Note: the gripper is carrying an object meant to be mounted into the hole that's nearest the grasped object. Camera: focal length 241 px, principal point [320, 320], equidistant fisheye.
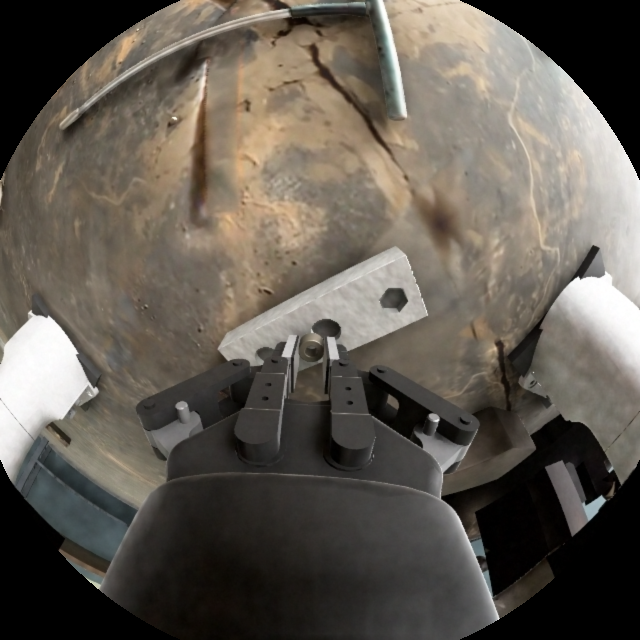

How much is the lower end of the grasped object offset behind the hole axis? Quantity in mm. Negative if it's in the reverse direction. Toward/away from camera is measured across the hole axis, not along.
7
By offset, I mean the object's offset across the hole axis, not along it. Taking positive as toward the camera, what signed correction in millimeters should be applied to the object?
+7 mm
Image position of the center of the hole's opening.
[326, 331]
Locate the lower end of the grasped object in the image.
[311, 343]
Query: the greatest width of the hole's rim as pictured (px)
30
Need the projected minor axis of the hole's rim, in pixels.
25
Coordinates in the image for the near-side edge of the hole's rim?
[327, 318]
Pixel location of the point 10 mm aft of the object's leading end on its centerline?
[311, 351]
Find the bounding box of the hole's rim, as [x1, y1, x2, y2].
[311, 318, 341, 343]
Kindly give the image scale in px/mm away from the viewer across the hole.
1.2
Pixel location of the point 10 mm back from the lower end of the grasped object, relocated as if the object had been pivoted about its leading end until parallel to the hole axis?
[310, 352]
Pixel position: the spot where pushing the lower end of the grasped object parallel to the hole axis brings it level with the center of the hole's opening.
[312, 339]
